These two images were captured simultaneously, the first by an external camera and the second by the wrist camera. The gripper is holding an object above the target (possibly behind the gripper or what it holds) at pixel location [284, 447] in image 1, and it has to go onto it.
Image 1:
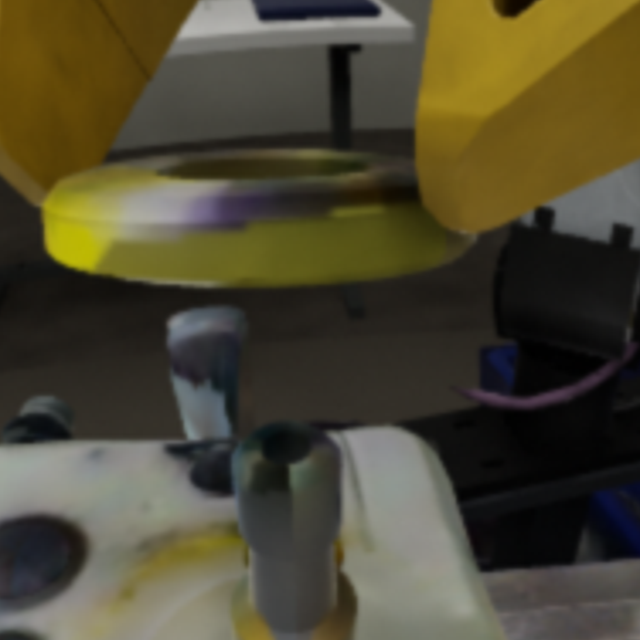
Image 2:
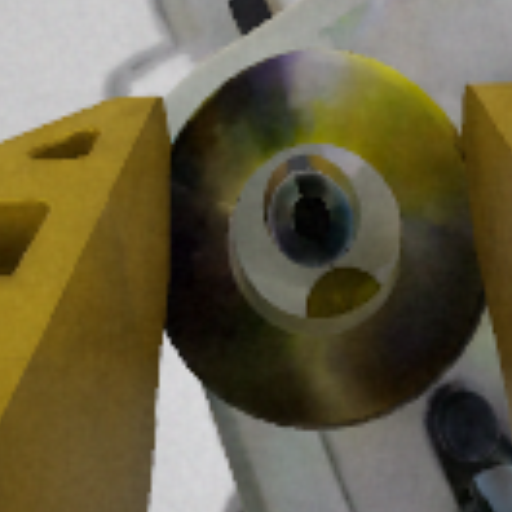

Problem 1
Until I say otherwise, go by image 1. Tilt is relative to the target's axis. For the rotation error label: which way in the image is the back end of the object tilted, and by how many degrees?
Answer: Right, 4°

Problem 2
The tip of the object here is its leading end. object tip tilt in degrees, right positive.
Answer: -4

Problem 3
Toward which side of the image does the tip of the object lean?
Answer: Left

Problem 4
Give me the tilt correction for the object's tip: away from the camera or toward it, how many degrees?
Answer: Away from the camera, 10°

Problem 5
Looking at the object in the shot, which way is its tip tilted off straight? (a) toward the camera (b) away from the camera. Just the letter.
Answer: a

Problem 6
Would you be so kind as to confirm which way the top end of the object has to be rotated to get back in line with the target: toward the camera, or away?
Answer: Toward
